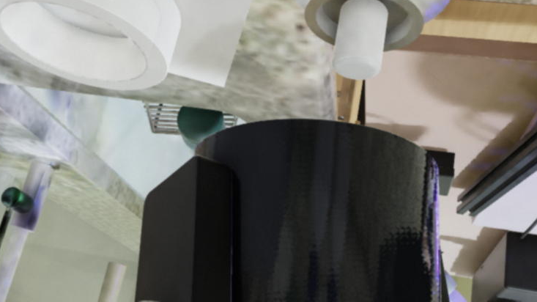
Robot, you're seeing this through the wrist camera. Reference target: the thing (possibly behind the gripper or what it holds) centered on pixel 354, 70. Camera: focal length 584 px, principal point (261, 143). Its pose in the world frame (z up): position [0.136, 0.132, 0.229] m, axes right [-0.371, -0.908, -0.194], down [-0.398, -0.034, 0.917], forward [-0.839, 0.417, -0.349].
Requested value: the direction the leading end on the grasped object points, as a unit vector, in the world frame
[-0.01, 0.11, -0.99]
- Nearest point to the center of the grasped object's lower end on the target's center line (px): (336, 187)
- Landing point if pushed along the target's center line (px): (333, 49)
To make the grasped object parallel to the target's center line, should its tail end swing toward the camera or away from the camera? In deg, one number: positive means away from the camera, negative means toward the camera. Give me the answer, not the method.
2.5
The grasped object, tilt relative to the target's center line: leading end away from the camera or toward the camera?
Away
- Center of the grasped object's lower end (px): (312, 172)
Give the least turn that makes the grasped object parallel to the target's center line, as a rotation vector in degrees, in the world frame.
[-7, 0, 0]
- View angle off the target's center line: 61.0 degrees
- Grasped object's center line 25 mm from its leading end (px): (305, 289)
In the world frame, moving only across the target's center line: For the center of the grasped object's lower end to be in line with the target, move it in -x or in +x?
-x
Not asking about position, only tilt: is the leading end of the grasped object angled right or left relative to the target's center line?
Left
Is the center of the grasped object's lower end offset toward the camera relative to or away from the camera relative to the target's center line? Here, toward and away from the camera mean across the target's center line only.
Toward
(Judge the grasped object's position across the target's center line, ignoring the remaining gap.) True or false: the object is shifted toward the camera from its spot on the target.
True
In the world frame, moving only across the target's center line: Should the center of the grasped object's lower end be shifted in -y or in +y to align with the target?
-y
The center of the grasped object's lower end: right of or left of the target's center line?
Left
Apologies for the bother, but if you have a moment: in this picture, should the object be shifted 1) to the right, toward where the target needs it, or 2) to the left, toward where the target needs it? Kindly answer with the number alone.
1
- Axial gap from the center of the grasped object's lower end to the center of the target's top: 30.6 mm
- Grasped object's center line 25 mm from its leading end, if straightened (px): (292, 288)
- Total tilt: 6.6 degrees
